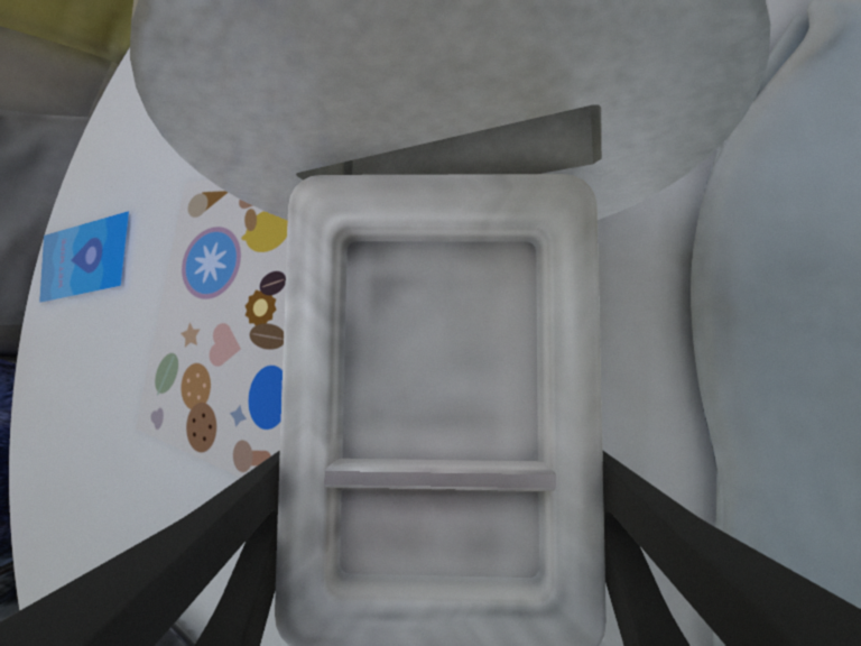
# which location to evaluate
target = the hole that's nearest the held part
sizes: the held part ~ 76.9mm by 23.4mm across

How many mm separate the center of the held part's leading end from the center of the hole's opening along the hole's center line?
4.9 mm
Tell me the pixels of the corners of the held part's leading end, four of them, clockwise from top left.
(300, 172), (584, 171), (557, 205), (326, 205)
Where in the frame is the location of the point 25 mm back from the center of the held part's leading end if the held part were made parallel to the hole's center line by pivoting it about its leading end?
(441, 279)
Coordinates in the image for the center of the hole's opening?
(442, 168)
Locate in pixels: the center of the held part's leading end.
(441, 190)
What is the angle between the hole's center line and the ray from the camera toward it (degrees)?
62
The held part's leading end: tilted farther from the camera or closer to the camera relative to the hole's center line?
Closer
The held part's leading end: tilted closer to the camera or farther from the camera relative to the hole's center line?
Closer
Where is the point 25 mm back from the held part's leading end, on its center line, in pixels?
(440, 280)
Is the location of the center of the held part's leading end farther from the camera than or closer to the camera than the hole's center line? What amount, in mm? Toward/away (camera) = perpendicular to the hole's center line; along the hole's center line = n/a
2.7 mm farther
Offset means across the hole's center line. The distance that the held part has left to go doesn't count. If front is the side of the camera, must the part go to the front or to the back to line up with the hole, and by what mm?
To the front, 2.7 mm.
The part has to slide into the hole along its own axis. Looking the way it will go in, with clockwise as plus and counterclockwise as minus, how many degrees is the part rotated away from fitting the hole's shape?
+21°
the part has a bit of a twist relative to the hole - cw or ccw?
cw
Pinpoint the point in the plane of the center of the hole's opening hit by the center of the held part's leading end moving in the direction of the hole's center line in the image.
(441, 173)
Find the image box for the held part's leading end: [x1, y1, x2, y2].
[300, 171, 584, 205]
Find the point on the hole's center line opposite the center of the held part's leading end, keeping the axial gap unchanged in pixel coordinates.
(442, 185)
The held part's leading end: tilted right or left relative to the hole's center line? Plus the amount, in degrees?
0°
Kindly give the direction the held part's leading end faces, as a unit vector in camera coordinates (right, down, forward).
[0.01, -1.00, 0.07]
